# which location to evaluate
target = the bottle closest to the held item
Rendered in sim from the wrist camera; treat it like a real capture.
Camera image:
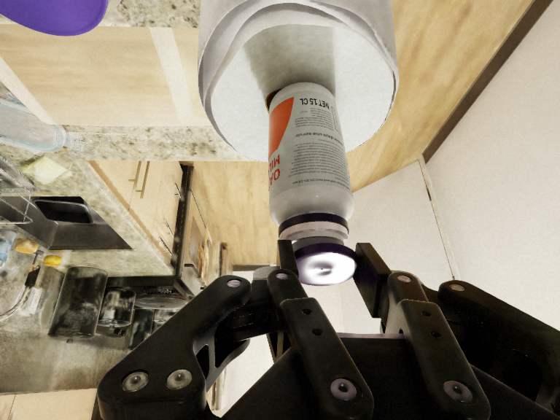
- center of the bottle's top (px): (314, 247)
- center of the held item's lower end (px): (322, 262)
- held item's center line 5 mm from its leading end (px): (323, 270)
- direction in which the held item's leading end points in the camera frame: [0.00, -0.77, 0.64]
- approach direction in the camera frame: [-0.03, -0.88, 0.47]
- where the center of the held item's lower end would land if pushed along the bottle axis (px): (321, 248)
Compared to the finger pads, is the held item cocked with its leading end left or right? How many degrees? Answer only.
0.0°
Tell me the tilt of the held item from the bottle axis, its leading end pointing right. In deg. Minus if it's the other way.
0.3
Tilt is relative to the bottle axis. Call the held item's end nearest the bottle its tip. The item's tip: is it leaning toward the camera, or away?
away
